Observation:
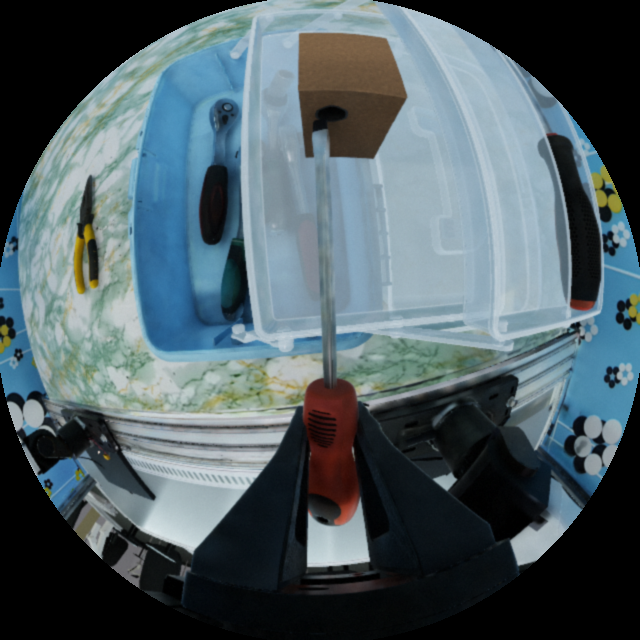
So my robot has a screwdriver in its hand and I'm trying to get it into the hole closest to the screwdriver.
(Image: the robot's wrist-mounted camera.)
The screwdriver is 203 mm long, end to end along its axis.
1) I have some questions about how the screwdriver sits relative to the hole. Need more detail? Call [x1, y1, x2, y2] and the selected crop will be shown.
[260, 70, 360, 170]
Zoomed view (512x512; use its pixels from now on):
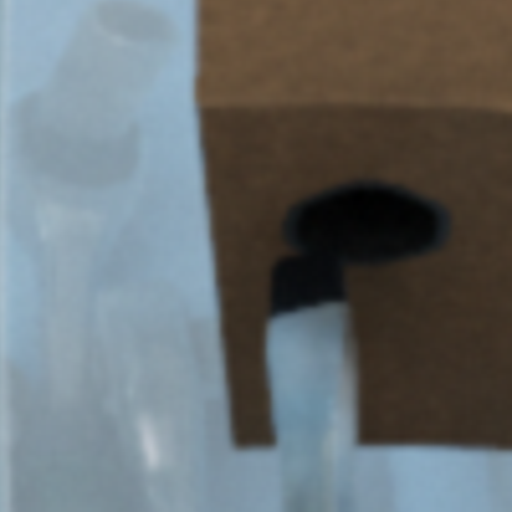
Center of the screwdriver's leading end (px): (306, 255)
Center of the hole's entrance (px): (367, 227)
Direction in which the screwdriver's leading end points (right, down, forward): [-0.04, -0.97, -0.23]
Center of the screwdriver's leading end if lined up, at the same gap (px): (369, 252)
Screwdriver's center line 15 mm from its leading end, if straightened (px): (314, 412)
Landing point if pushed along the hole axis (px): (304, 230)
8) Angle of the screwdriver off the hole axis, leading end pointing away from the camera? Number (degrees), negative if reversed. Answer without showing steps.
-1
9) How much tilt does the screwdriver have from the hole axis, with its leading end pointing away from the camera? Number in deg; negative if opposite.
-1
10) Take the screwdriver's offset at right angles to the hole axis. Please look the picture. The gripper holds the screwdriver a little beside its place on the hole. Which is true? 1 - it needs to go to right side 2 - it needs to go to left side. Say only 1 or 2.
1
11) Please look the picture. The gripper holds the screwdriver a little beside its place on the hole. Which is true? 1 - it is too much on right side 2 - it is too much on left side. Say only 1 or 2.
2
